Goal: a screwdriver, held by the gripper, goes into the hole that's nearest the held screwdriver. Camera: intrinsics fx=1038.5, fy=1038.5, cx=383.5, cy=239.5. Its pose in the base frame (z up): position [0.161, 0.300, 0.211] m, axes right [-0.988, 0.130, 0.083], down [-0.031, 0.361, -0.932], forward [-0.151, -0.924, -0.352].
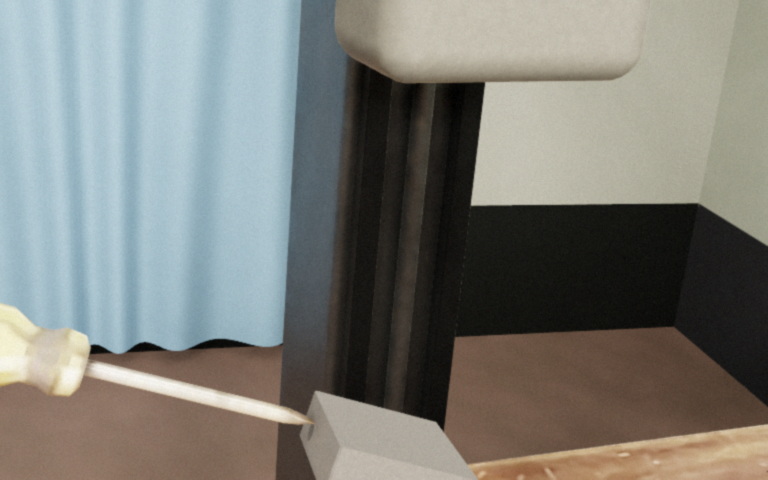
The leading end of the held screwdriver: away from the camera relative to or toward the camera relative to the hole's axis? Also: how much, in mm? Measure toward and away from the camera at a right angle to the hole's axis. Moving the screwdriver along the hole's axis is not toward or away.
3.5 mm toward
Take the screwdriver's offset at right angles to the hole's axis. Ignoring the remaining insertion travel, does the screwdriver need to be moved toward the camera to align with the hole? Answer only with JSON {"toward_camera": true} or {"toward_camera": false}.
{"toward_camera": false}
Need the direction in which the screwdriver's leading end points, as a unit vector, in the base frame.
[-0.96, -0.02, -0.27]
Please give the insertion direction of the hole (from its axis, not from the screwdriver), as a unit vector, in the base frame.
[-0.96, -0.02, -0.28]
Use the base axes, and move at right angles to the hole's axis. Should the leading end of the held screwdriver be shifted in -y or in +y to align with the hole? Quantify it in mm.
1.5 mm -y
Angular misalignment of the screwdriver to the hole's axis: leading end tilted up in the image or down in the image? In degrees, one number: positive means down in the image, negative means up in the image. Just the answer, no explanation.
-1
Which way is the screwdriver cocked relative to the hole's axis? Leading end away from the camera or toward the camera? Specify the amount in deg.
0 degrees
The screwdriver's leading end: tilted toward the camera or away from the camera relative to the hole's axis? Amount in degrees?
0 degrees
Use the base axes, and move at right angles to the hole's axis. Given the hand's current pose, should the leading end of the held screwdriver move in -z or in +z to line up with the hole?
-z
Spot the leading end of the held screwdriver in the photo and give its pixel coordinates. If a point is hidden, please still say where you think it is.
[313, 422]
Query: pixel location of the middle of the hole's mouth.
[310, 432]
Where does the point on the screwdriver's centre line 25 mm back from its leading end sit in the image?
[234, 403]
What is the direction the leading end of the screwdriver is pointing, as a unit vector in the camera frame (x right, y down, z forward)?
[0.93, 0.27, 0.26]
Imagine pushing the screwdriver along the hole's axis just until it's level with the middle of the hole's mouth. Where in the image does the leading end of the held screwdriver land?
[316, 422]
